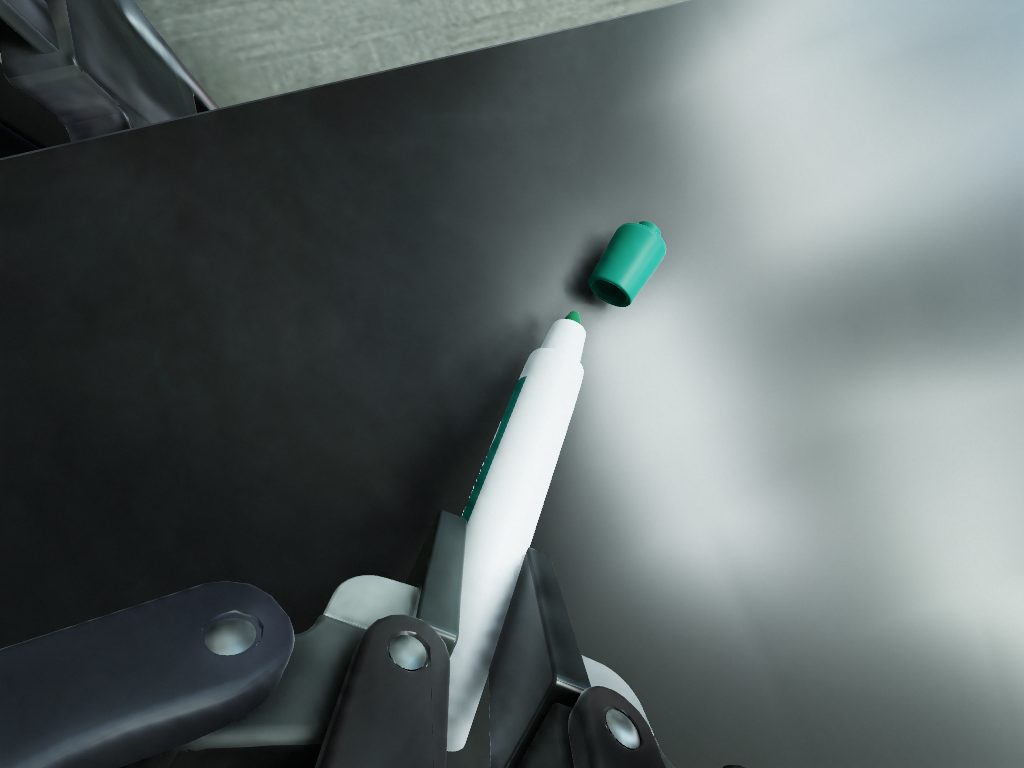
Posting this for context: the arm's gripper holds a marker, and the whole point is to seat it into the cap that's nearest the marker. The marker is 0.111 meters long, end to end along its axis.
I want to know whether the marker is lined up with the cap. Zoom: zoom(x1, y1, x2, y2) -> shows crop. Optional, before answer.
zoom(450, 220, 670, 440)
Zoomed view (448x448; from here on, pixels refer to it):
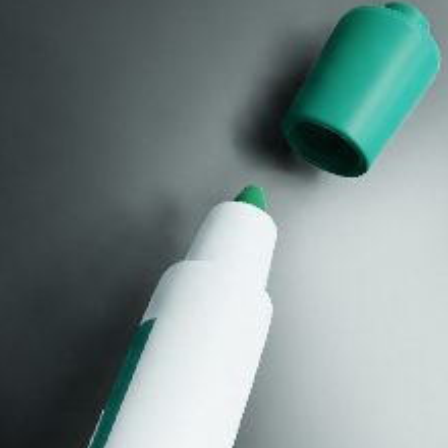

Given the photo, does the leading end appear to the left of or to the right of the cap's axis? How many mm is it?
Left, 5.4 mm

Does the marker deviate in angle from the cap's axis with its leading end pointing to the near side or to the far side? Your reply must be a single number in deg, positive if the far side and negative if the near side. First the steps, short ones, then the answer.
If it were straight, the marker would be seen about 69° from end-on
It's seen about 50° from end-on
Its rear end leans 69 - 50 = 19° to the near side, so its leading end points to the far side
Answer: 19

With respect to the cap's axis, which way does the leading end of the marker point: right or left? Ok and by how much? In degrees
Left, 12°

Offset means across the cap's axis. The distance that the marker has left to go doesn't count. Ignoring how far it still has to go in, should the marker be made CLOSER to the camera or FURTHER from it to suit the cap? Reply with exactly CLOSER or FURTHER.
FURTHER
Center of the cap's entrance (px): (323, 148)
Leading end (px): (254, 191)
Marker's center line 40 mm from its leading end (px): (176, 405)
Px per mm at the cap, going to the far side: 2.7
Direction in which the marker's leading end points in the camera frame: [0.34, -0.82, 0.46]
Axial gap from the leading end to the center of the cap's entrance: 15.5 mm
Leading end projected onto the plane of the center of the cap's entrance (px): (306, 116)
